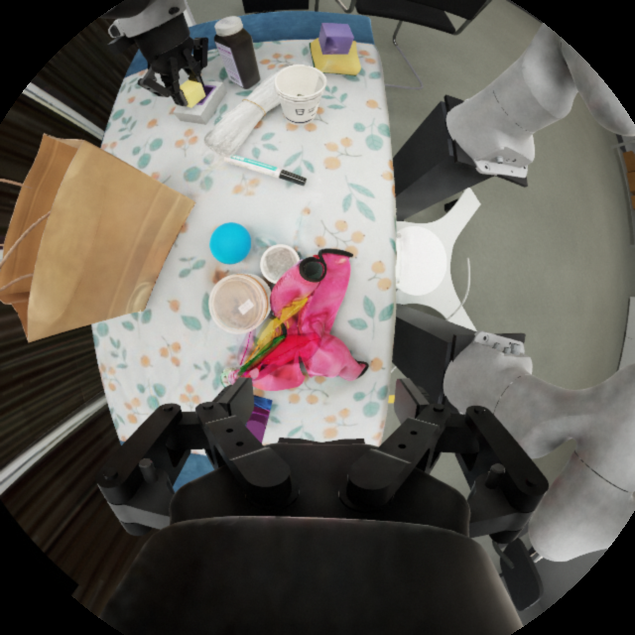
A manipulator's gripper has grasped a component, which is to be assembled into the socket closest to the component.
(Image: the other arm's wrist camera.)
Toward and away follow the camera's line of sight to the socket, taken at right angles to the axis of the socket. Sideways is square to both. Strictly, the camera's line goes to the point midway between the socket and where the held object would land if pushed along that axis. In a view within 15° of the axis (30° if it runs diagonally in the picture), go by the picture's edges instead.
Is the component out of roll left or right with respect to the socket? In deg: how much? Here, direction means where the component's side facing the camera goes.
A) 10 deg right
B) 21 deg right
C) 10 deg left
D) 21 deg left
C
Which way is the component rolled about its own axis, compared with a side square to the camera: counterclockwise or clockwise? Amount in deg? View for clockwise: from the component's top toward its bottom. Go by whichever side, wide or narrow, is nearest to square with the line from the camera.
counterclockwise, 34 deg
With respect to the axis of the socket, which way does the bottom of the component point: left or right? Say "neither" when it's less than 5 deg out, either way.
left
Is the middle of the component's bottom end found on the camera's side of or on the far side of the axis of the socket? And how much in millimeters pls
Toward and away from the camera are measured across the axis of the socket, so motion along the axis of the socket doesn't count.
Unclear from this view: somewhere between 13.0 mm to the camera's side and 0.0 mm. A closer look or another angle would help.
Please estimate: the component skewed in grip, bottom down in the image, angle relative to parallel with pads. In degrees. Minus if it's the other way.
0
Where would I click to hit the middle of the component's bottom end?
[191, 99]
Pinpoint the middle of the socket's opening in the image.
[199, 94]
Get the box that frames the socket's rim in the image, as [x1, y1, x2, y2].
[184, 85, 213, 103]
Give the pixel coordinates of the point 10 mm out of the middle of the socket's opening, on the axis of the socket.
[197, 91]
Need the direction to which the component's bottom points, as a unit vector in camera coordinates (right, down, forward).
[-0.14, 0.00, 0.99]
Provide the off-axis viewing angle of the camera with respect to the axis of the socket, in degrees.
47 deg
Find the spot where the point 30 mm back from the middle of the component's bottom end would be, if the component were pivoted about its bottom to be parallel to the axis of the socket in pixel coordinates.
[185, 90]
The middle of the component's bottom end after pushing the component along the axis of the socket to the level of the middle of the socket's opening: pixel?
[192, 101]
